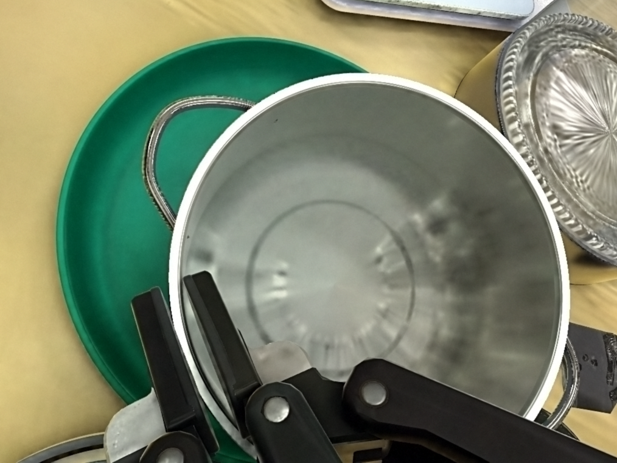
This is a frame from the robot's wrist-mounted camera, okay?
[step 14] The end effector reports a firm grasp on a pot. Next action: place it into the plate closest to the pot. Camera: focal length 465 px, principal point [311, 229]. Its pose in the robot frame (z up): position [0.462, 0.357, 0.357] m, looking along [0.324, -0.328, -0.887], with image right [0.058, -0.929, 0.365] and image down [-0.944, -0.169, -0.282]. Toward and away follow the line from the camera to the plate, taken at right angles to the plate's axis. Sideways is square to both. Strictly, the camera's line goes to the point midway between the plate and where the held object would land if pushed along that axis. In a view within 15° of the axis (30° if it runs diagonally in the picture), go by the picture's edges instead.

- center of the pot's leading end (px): [333, 285]
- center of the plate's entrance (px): [306, 227]
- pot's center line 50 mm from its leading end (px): [383, 272]
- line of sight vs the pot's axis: 18°
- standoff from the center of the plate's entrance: 0.0076 m
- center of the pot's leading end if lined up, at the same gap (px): [312, 222]
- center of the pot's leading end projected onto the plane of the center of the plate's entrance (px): [325, 288]
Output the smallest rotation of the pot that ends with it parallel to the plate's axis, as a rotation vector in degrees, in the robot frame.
[7, 7, 0]
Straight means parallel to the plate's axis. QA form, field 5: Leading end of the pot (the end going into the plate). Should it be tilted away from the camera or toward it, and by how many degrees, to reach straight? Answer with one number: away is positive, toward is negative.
-9°
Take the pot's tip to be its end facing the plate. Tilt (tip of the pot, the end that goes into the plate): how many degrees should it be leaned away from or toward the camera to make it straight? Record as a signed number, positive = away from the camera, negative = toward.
-9°
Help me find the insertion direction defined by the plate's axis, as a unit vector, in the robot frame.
[0.00, 0.00, -1.00]
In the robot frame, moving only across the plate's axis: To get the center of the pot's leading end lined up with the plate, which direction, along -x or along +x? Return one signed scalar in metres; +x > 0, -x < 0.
0.0243
